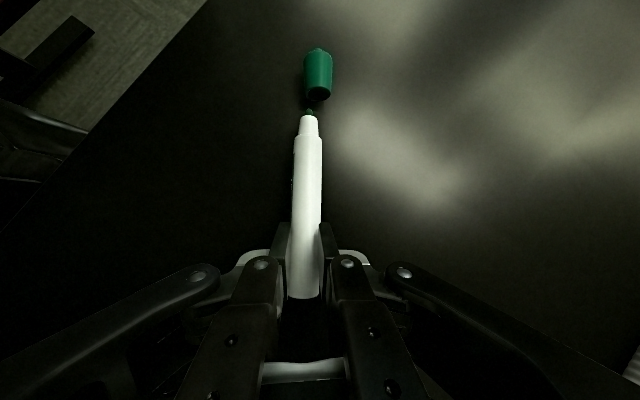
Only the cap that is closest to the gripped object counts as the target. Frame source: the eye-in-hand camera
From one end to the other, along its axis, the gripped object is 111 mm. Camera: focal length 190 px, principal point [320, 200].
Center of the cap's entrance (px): [317, 94]
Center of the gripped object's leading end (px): [309, 110]
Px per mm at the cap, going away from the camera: 0.9
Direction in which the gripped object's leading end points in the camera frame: [0.02, -0.99, 0.16]
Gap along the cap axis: 10.3 mm
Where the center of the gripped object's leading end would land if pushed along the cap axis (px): [309, 94]

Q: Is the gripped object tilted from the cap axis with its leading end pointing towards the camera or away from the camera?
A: Away

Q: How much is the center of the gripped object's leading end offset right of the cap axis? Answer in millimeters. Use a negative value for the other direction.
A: -5.4

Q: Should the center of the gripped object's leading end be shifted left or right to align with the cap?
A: Right

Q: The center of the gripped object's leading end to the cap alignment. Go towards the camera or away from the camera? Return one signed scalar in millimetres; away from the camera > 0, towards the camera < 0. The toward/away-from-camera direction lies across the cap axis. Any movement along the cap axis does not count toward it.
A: -0.3
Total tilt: 6°
